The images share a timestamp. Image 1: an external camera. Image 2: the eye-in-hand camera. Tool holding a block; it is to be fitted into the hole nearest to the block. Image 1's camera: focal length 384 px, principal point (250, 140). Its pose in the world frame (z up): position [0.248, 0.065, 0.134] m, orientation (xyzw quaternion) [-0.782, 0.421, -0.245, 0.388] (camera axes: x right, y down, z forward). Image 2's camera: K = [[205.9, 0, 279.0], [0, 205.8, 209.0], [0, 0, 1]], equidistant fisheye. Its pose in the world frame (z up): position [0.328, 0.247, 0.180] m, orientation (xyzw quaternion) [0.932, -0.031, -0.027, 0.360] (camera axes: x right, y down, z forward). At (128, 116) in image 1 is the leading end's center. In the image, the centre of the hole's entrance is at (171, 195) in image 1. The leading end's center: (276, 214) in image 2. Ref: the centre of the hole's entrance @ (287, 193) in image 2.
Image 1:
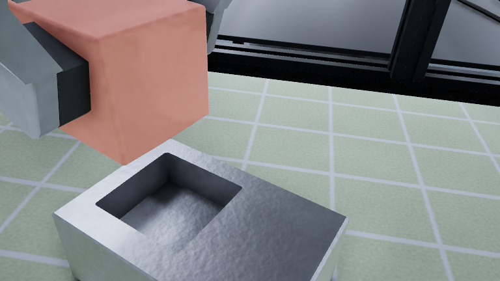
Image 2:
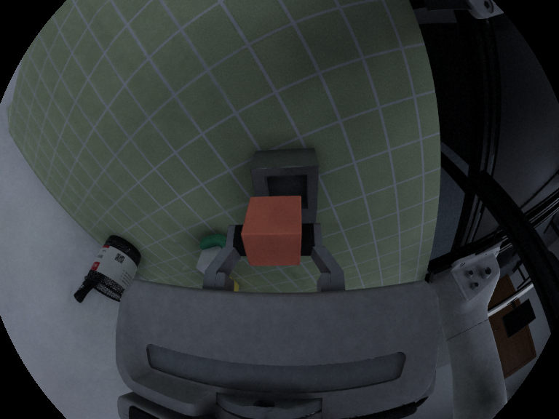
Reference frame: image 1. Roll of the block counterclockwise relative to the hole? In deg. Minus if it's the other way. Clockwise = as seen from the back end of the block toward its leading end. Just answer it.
-2
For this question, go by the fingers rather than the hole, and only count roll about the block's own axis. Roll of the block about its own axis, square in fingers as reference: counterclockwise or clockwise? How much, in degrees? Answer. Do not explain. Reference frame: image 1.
Clockwise, 1°
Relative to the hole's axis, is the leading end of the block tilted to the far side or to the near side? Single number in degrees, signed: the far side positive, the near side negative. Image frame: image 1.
1
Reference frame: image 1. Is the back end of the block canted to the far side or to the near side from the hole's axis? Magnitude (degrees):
Near side, 1°
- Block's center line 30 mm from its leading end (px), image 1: (114, 17)
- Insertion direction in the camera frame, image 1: [-0.06, 0.81, 0.58]
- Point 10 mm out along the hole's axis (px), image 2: (287, 200)
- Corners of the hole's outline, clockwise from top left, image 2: (263, 176), (308, 174), (308, 208), (268, 210)
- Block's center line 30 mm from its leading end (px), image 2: (274, 247)
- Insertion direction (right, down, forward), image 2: [0.03, -0.67, 0.74]
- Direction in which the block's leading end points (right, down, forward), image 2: [0.04, -0.69, 0.72]
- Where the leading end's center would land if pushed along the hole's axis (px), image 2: (278, 186)
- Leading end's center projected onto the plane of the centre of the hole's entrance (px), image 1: (140, 198)
